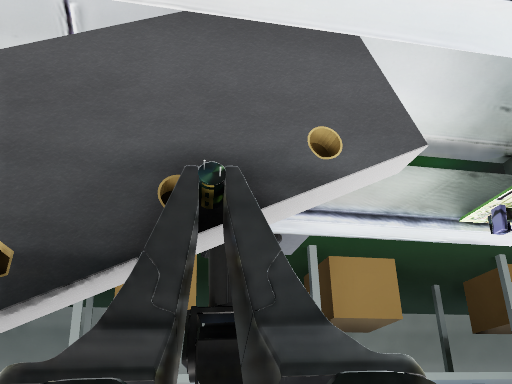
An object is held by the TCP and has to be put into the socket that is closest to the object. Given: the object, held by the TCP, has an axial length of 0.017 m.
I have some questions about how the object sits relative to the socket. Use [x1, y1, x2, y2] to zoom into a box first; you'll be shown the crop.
[110, 100, 290, 280]
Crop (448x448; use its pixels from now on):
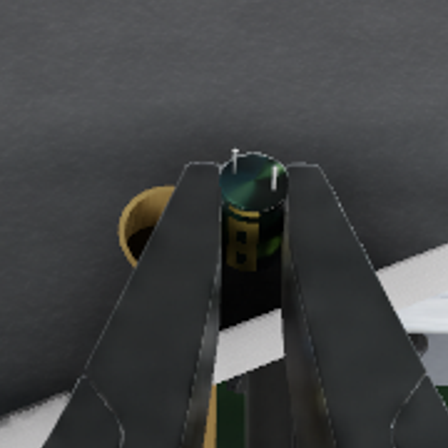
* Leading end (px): (250, 245)
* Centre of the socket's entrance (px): (170, 234)
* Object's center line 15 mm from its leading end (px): (254, 171)
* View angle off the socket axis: 24 deg
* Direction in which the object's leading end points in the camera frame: [-0.10, 0.57, 0.82]
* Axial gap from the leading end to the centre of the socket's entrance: 4 mm
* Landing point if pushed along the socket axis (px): (245, 258)
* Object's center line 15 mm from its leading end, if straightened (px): (272, 193)
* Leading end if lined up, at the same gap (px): (174, 220)
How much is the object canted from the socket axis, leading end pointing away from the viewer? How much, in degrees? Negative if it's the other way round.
-8
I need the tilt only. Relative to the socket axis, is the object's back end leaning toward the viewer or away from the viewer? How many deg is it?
Away, 8 deg
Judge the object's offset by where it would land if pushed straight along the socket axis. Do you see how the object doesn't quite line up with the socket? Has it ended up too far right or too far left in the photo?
It's ended up too far right.
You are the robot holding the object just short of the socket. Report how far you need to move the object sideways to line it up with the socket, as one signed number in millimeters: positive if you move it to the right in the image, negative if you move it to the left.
-10 mm
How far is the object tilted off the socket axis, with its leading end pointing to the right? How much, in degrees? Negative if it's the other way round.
10
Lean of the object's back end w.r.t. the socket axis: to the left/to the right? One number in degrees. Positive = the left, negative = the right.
10
